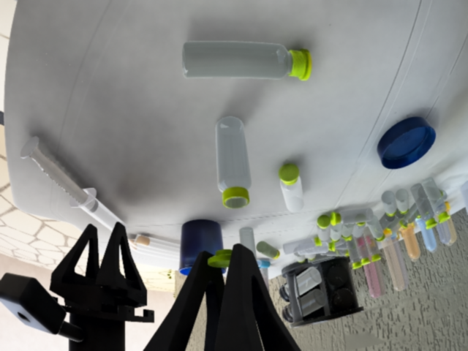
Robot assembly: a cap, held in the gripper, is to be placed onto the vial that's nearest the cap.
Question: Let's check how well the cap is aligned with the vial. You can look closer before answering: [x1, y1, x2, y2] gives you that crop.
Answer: [150, 170, 270, 290]
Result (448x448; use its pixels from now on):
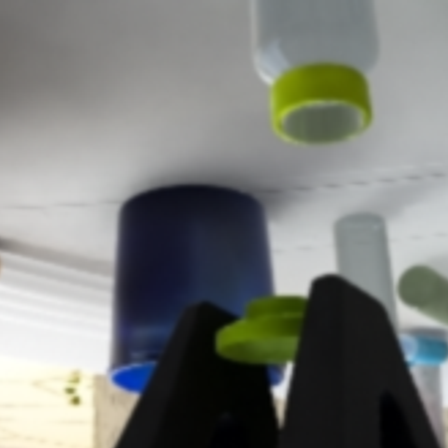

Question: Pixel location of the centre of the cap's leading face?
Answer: [281, 304]

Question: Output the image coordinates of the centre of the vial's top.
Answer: [322, 123]

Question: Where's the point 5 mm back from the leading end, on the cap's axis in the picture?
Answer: [283, 340]

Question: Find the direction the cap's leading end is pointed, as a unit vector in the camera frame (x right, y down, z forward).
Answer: [-0.07, -0.84, 0.54]

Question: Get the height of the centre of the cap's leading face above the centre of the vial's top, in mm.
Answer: 25.1

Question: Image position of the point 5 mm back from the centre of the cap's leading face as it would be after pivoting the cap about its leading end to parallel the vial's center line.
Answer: [283, 340]

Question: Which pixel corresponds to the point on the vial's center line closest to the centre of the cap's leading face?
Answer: [338, 292]

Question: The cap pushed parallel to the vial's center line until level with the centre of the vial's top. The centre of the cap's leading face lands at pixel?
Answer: [270, 138]

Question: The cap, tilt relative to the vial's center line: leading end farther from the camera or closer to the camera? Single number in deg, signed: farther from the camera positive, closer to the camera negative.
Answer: -2

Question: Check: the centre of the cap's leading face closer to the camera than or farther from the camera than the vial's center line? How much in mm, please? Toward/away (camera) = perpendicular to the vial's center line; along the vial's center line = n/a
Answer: 3.5 mm farther

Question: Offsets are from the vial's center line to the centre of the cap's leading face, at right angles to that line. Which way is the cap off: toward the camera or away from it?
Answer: Away from the camera, 3.5 mm.
